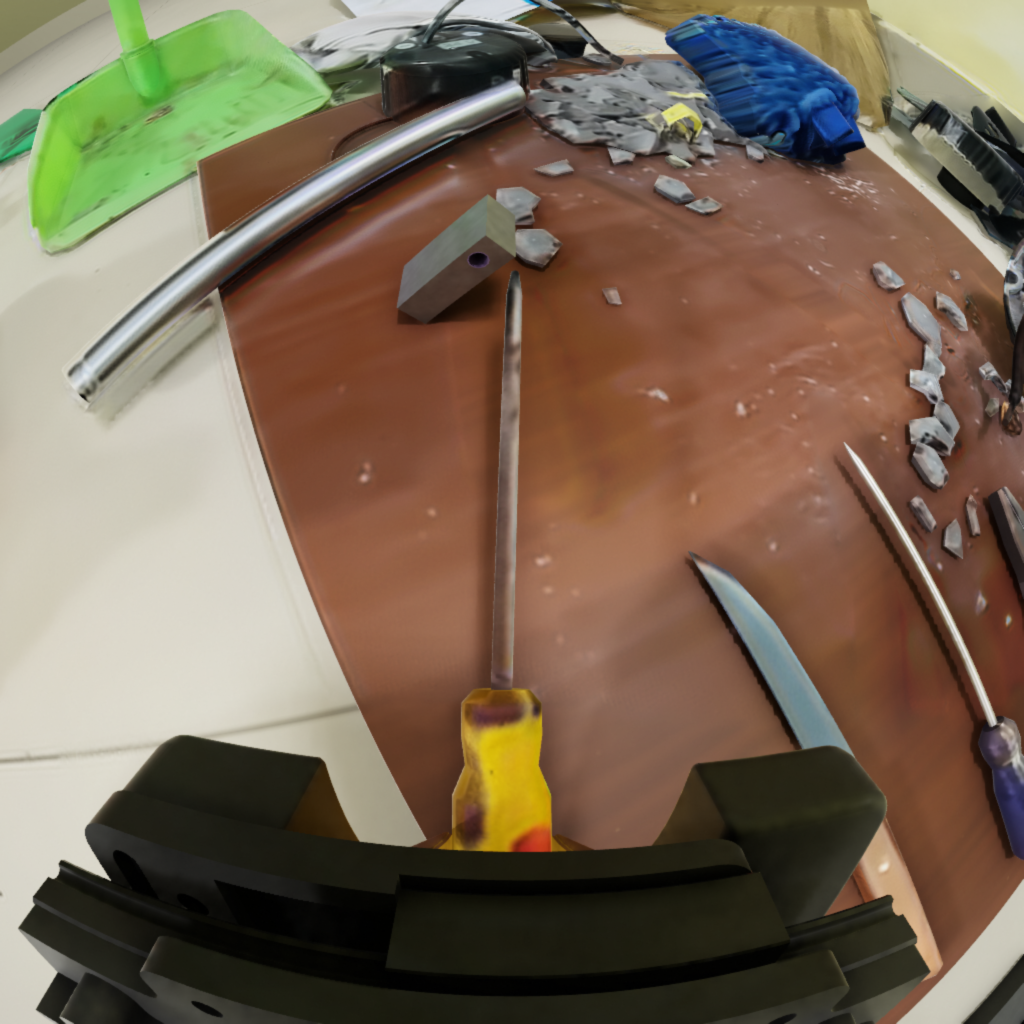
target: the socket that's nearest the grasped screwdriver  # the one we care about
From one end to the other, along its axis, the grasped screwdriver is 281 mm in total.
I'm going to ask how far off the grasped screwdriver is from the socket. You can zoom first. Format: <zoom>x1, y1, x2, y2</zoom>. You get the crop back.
<zoom>440, 210, 600, 370</zoom>
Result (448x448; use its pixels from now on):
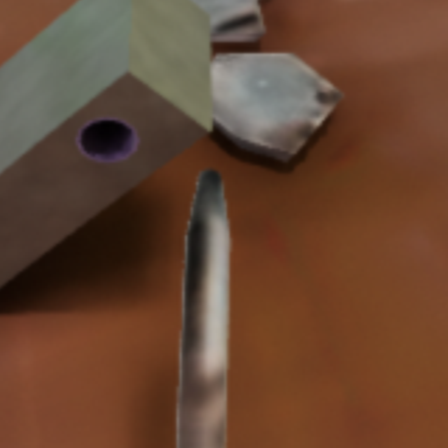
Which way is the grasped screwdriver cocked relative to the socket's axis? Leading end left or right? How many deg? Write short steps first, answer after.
Leading end at (209, 176)
30 mm back along its center line: (209, 346)
If it were straight, that would be at (211, 332)
The difference has a component of 1.5 px left
At about 7.84 px/mm, that's 1.5 / 7.84 = 0.2 mm
Its rear end leans asin(0.2 / 30) = 0° that way
=> 0 degrees
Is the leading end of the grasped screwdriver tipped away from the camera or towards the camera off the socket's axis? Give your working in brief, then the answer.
If it were straight, the grasped screwdriver would be seen about 42° from end-on
It's seen about 48° from end-on
Its rear end leans 48 - 42 = 6° away from the camera, so its leading end points towards the camera
=> towards
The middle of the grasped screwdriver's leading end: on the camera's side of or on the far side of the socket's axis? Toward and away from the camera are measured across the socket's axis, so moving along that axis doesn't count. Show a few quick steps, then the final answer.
Leading end at (209, 176), socket at (107, 140)
Gap along the axis ≈ 10.5 mm
Pushed straight in, it lands at (209, 129)
Its miss has a component of 12.8 px towards the camera
Scale that way ≈ 5.08 px/mm
Offset = 12.8 / 5.08 = 2.5 mm
=> camera's side
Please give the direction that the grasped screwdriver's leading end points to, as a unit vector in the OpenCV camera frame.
[0.00, -0.96, 0.28]
